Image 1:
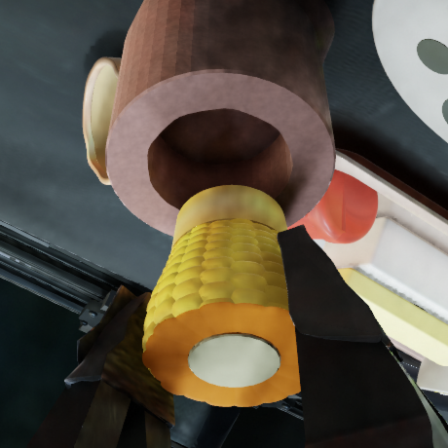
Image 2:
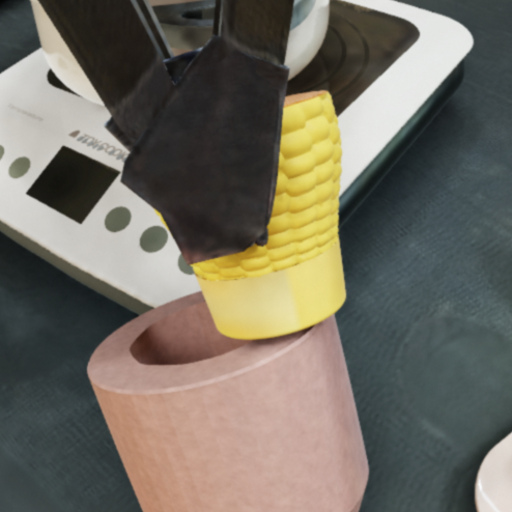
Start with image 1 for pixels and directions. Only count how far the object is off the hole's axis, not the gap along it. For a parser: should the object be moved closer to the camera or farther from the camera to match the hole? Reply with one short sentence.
It should be moved closer to the camera.

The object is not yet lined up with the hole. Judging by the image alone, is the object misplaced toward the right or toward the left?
Toward the right

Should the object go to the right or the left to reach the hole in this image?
The left
